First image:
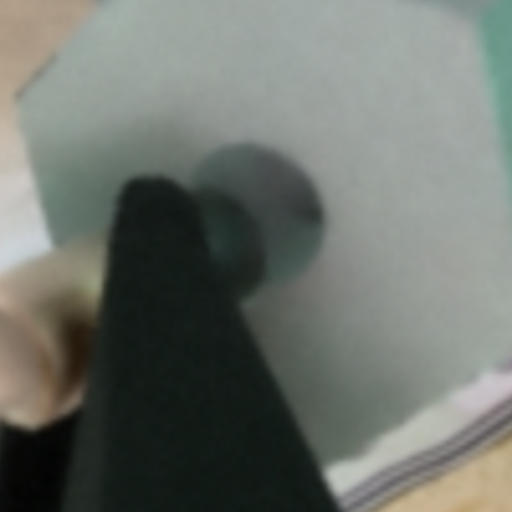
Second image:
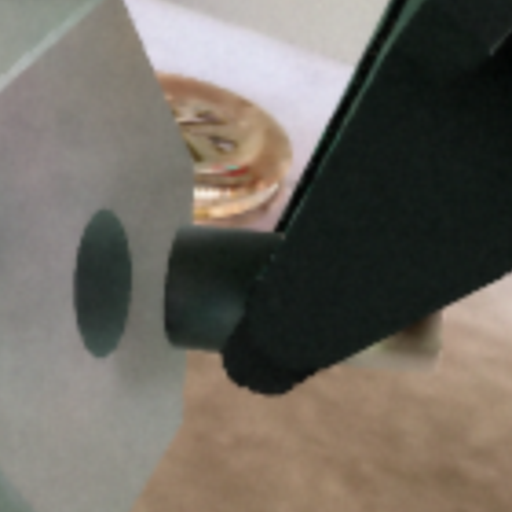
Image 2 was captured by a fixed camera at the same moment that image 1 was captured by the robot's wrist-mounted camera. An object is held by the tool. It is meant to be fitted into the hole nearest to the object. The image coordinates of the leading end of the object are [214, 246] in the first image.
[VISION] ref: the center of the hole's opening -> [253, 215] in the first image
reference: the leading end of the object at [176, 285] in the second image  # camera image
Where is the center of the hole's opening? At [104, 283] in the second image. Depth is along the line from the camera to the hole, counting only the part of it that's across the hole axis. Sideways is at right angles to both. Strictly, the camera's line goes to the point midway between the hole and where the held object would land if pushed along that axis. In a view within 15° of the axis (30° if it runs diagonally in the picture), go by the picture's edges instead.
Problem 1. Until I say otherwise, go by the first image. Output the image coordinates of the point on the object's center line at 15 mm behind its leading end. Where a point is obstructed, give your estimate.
[65, 325]

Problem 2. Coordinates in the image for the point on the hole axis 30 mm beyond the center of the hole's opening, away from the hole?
[8, 403]

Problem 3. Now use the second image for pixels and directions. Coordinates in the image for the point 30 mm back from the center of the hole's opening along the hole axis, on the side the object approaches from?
[489, 300]

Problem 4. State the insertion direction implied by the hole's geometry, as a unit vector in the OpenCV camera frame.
[-0.96, -0.05, 0.26]

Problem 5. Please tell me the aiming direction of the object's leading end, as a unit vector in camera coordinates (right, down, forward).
[-0.99, -0.10, 0.11]

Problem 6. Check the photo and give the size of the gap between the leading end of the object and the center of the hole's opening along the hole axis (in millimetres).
5.9 mm

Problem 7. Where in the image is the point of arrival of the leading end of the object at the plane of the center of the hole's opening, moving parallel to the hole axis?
[105, 282]

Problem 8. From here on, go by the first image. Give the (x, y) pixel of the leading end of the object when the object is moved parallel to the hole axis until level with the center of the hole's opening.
[251, 216]

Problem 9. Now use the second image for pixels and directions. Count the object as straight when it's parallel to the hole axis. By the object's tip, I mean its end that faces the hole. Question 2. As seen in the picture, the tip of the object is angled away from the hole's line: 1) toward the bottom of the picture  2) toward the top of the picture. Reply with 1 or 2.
2

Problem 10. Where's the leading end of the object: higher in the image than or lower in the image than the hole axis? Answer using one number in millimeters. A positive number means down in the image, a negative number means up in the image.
-0.1

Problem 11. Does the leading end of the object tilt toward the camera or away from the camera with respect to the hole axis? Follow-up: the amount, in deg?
Toward, 9.0°

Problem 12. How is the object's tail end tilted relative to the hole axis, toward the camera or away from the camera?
Away
